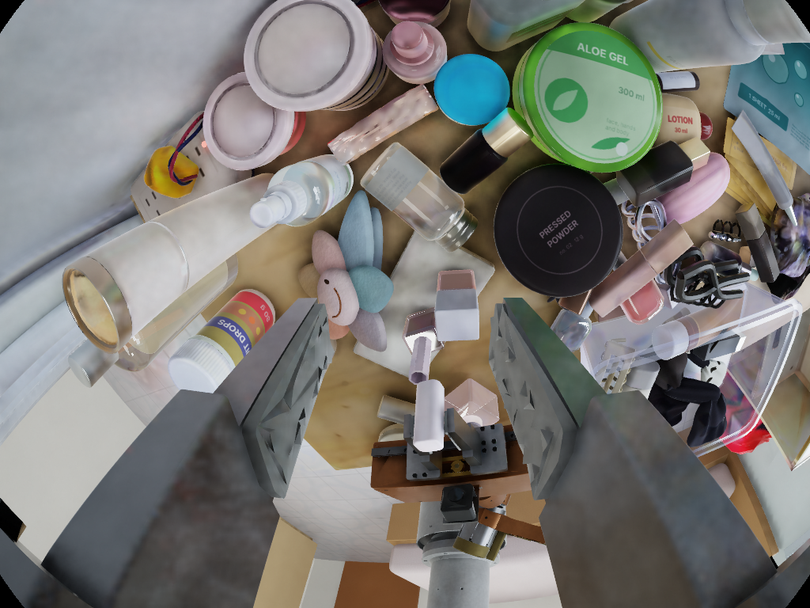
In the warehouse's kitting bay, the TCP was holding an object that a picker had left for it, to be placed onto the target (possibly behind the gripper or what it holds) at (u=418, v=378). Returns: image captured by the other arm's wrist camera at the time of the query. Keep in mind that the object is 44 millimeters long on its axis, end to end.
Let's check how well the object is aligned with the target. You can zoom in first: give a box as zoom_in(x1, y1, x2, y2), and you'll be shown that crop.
zoom_in(360, 350, 490, 480)
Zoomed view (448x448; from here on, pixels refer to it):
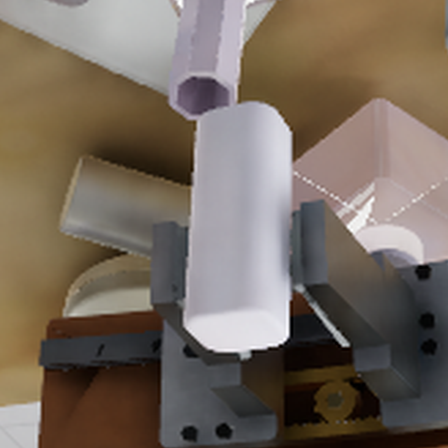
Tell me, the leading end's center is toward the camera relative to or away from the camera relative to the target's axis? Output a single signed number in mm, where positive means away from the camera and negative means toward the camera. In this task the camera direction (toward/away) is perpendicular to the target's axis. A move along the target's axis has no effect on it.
-1.6
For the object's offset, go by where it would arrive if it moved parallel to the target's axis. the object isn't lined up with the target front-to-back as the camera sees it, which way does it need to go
back, away from the camera
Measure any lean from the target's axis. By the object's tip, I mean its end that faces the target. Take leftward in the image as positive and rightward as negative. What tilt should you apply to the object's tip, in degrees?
-3°
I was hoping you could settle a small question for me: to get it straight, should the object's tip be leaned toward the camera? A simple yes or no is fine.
No
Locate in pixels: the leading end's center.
(244, 128)
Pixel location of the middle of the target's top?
(202, 96)
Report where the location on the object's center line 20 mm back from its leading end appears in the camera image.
(241, 217)
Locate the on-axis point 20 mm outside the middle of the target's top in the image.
(191, 169)
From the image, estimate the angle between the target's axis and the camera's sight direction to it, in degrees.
43 deg
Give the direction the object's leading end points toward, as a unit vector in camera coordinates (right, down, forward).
[0.07, -0.66, 0.75]
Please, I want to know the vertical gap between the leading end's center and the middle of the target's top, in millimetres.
9.1 mm
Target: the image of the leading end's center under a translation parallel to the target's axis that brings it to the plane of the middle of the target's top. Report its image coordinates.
(247, 96)
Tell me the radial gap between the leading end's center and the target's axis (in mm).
9.0 mm
